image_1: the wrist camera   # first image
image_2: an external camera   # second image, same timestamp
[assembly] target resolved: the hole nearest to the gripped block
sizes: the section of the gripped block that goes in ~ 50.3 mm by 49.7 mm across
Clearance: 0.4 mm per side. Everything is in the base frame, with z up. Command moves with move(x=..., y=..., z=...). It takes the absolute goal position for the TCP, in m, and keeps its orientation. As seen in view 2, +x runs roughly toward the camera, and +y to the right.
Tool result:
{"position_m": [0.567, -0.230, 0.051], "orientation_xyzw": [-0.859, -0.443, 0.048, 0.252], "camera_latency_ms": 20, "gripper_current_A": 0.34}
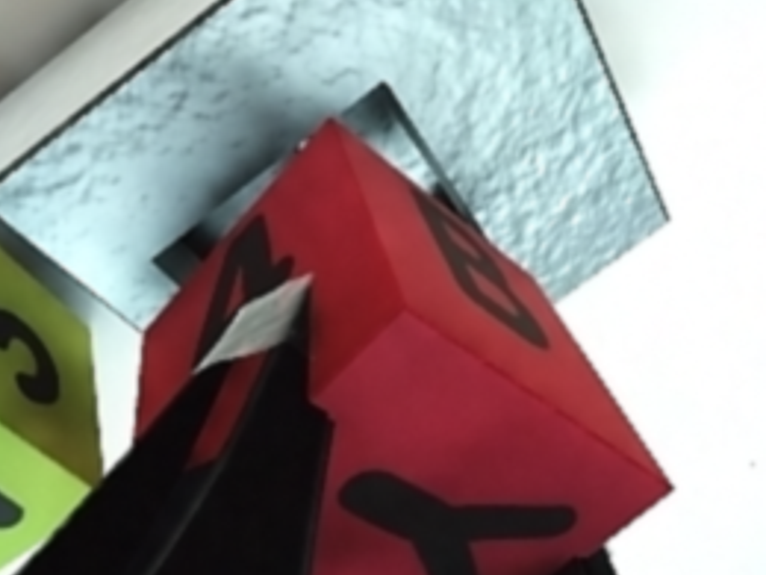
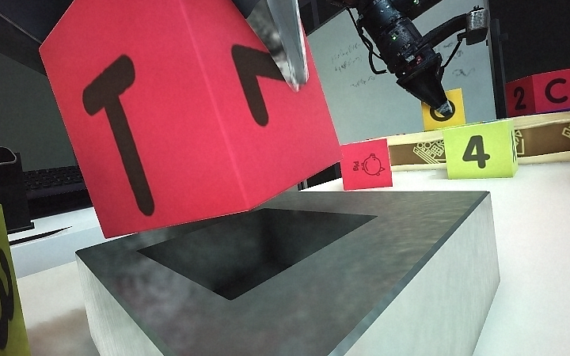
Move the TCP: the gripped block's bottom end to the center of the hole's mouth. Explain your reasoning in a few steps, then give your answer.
Now at [0.567, -0.230, 0.051]
Move by [-0.001, 0.004, -0.012]
x: 0.567 - 0.001 = 0.566
y: -0.230 + 0.004 = -0.226
z: 0.051 - 0.012 = 0.039
Answer: move(x=0.566, y=-0.226, z=0.039)
